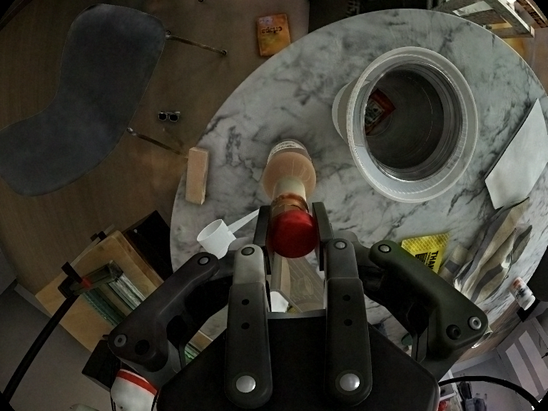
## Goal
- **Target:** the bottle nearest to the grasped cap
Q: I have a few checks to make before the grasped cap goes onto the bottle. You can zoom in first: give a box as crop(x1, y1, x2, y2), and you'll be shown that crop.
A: crop(240, 190, 340, 290)
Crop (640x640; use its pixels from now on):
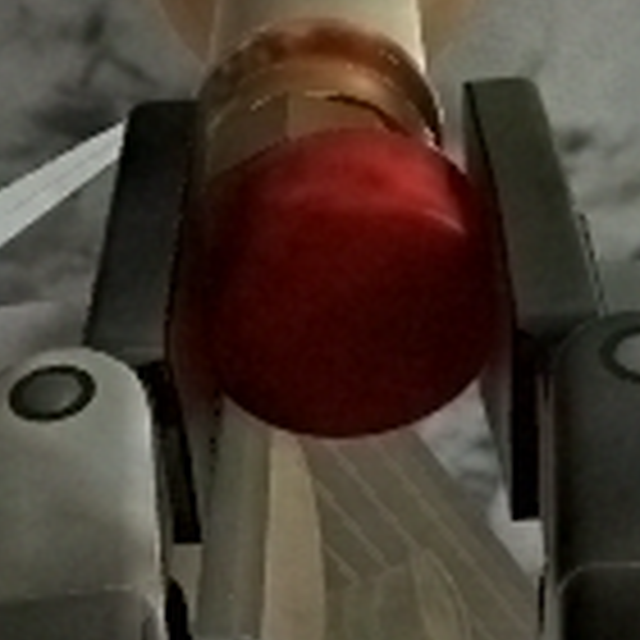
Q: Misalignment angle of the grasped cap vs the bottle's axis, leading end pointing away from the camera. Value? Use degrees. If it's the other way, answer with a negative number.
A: 0
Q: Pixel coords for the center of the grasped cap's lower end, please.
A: [342, 248]
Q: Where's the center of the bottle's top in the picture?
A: [302, 243]
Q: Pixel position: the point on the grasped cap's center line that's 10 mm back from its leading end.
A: [341, 311]
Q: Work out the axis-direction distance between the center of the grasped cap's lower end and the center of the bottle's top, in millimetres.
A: 0.6 mm
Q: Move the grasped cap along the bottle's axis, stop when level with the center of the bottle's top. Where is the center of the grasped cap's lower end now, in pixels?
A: [342, 245]
